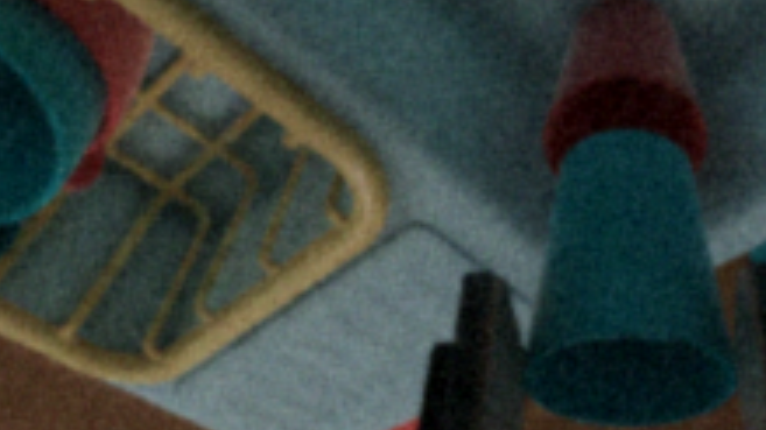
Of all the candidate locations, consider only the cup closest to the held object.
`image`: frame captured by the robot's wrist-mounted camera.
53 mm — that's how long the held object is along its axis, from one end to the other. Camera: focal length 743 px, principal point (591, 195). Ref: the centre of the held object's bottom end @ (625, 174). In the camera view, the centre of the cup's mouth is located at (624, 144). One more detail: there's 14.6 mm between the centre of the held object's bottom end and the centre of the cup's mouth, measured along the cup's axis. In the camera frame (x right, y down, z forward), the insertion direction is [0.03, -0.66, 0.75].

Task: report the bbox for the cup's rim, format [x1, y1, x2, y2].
[547, 78, 701, 202]
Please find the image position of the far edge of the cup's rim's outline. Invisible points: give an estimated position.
(625, 202)
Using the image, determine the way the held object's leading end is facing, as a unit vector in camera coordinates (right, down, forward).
[0.01, -0.78, 0.62]
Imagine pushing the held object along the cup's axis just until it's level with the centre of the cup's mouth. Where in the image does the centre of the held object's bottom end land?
(624, 137)
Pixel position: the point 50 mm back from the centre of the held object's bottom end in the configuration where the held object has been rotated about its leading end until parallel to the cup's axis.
(627, 344)
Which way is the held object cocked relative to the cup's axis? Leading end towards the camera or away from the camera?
towards
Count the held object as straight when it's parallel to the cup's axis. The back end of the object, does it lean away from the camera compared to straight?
Yes
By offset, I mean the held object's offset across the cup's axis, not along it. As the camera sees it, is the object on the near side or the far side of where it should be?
the near side
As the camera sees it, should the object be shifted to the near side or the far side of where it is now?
the far side
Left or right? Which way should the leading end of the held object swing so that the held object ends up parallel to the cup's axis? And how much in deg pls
0°
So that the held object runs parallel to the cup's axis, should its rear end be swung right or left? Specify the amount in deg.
0°
